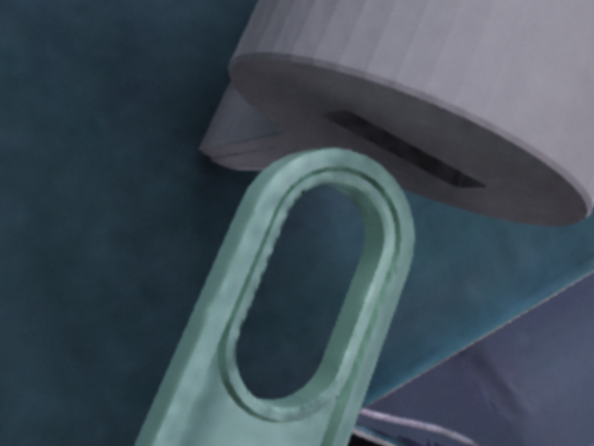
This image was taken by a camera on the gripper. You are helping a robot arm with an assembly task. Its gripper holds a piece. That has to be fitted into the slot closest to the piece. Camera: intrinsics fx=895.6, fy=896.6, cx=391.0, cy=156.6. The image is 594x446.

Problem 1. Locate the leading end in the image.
(357, 156)
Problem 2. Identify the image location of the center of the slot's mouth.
(404, 151)
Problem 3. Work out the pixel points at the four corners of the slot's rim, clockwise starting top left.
(318, 113), (345, 109), (489, 187), (455, 187)
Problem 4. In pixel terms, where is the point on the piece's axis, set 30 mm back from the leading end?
(258, 407)
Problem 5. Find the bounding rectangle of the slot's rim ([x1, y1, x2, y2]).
[318, 109, 489, 187]
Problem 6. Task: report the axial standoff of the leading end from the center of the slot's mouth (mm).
4.7 mm
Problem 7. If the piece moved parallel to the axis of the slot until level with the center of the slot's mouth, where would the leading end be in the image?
(372, 120)
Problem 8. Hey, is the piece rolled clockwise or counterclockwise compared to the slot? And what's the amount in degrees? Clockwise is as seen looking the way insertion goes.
counterclockwise, 1.1°
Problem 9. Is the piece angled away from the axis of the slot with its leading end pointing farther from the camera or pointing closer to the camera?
farther
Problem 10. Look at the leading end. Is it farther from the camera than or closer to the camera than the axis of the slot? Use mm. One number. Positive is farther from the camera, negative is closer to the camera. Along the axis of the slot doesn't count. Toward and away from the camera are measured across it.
-8.1
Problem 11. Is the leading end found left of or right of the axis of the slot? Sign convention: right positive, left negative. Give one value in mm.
-5.0
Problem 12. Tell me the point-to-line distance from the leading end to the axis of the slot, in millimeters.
9.6 mm
